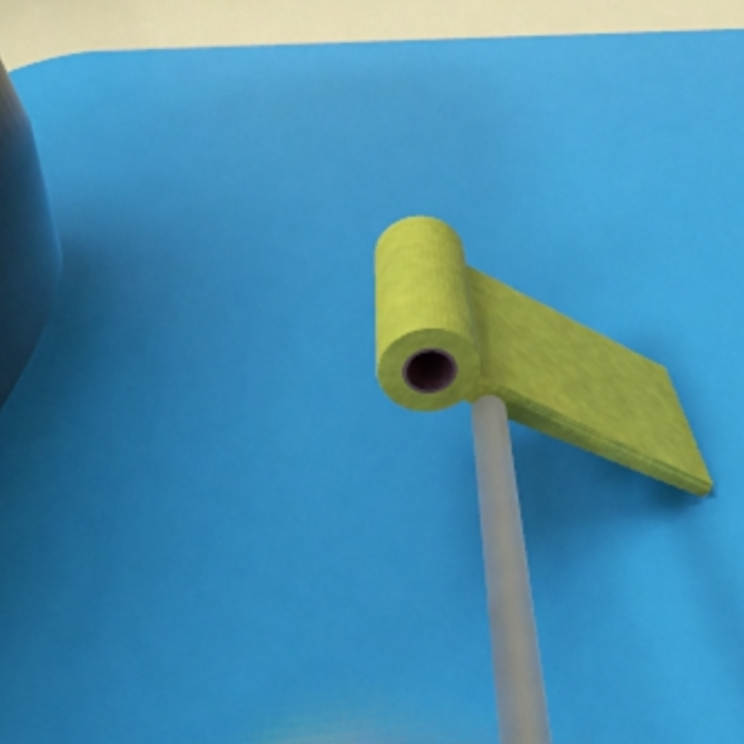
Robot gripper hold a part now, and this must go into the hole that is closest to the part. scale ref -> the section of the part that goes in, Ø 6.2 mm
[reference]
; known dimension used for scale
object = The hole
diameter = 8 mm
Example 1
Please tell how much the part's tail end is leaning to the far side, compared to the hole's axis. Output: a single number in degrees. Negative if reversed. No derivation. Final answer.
-6
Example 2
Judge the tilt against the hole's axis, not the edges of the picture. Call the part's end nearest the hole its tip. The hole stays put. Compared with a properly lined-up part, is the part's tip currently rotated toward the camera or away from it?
The tip is rotated 6° away from the camera.
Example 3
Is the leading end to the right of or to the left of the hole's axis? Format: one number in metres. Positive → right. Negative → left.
0.0091
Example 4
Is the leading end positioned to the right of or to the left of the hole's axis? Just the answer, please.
Right
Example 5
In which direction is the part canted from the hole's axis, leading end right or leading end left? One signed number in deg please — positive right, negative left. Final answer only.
1
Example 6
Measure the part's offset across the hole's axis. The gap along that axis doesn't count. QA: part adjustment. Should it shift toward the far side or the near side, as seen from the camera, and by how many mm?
Near side, 8.8 mm
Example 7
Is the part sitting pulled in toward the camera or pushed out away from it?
Pushed out away from the camera, 8.8 mm.
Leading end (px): [488, 408]
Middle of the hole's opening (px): [429, 370]
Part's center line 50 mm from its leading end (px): [512, 611]
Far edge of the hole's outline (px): [432, 389]
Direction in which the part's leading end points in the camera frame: [-0.16, -0.42, 0.89]
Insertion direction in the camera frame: [-0.19, -0.50, 0.85]
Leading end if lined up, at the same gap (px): [430, 375]
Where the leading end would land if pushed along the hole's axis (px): [487, 403]
